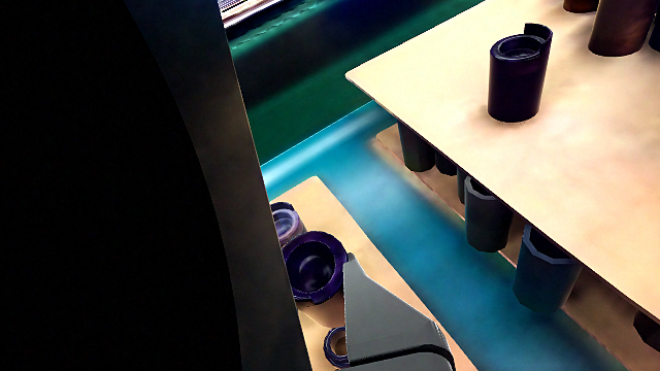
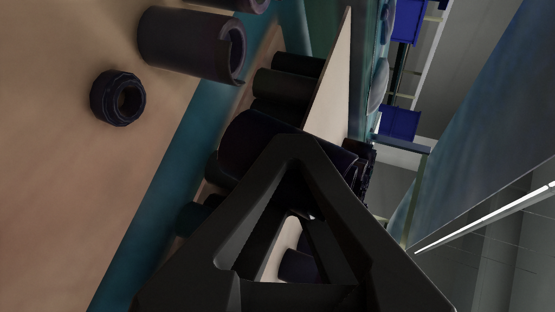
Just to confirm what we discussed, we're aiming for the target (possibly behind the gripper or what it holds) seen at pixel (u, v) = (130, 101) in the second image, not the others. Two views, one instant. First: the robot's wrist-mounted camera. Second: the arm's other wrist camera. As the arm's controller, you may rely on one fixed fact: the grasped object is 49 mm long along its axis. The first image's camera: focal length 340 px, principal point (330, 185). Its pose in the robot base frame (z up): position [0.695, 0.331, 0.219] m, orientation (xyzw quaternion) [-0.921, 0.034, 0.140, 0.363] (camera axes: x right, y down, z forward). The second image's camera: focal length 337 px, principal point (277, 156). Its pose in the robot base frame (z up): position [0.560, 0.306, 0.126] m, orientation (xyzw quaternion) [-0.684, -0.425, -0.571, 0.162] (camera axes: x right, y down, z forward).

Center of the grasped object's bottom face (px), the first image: (334, 295)
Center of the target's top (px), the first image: (341, 342)
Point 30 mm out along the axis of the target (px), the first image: (326, 323)
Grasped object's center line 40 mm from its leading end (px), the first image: (312, 268)
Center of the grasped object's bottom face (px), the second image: (239, 141)
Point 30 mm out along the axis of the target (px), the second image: (187, 116)
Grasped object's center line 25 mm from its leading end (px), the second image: (288, 165)
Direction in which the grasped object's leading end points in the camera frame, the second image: [-0.83, -0.41, 0.38]
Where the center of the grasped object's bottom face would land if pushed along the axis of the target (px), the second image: (144, 114)
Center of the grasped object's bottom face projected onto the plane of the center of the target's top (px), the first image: (357, 332)
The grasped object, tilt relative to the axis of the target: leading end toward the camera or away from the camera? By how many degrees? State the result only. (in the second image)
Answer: Away, 5°
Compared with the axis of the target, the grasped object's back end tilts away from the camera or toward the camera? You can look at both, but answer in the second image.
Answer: Toward
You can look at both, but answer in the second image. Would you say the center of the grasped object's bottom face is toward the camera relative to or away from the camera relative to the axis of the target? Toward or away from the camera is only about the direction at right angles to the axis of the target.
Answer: Away
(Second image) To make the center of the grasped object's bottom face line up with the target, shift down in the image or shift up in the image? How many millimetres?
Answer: Up, 4.1 mm
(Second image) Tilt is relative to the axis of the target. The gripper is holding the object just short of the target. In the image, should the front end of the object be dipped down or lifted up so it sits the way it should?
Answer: down
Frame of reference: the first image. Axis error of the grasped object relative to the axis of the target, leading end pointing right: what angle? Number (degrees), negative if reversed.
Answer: -3
